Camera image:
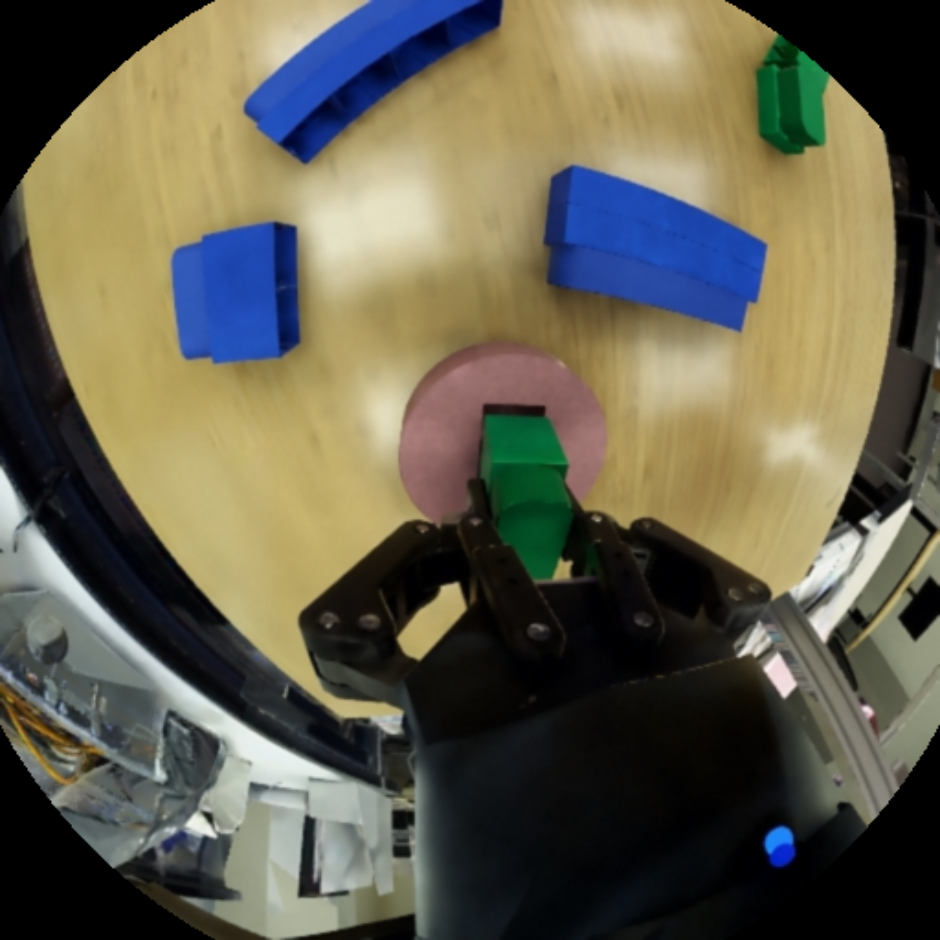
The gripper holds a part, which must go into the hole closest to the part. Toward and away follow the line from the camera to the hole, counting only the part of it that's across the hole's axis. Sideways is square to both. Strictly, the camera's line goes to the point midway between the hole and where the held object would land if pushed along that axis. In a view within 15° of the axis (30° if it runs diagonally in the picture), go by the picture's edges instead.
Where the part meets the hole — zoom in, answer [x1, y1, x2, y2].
[410, 360, 640, 590]
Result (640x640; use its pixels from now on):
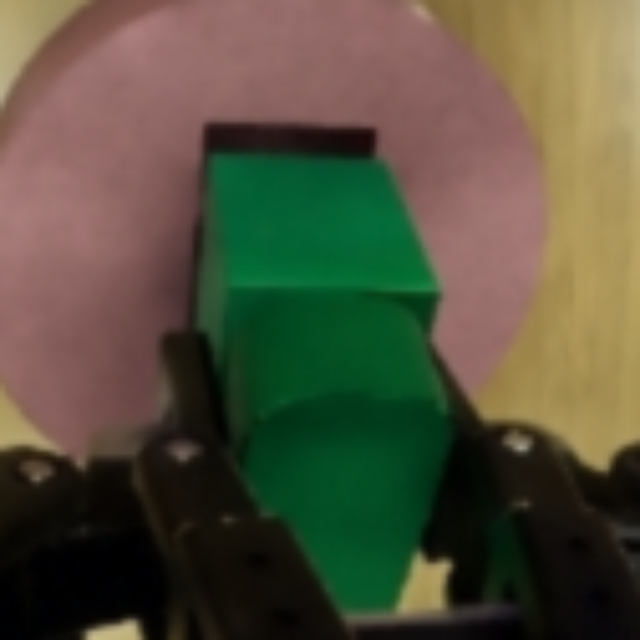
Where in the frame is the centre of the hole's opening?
(272, 281)
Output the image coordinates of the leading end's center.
(280, 305)
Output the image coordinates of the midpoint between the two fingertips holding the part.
(295, 389)
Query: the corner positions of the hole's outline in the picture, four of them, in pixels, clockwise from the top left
(204, 121), (378, 128), (327, 412), (177, 416)
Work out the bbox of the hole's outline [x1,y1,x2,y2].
[177, 121, 378, 416]
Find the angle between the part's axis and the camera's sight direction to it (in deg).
38
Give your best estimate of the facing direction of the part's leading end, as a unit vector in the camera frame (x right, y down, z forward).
[-0.03, -0.60, 0.80]
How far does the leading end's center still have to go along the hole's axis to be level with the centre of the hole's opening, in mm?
5.8 mm
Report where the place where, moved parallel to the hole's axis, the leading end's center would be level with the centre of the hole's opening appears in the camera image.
(274, 289)
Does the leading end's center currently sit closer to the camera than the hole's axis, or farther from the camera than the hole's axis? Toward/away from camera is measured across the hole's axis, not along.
Farther
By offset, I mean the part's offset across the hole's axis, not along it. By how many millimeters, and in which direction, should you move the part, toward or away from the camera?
1.9 mm toward the camera
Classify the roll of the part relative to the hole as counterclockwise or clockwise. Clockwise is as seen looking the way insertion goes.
Counterclockwise
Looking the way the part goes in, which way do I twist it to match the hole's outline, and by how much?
Clockwise, 2°
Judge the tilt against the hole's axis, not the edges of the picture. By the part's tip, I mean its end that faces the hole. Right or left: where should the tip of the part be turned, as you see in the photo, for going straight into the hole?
left
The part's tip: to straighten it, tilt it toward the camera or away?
Away, by 3°.
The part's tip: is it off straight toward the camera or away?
Toward, by 3°.
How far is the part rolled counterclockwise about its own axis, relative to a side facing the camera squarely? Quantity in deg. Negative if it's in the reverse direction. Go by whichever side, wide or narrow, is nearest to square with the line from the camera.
-15
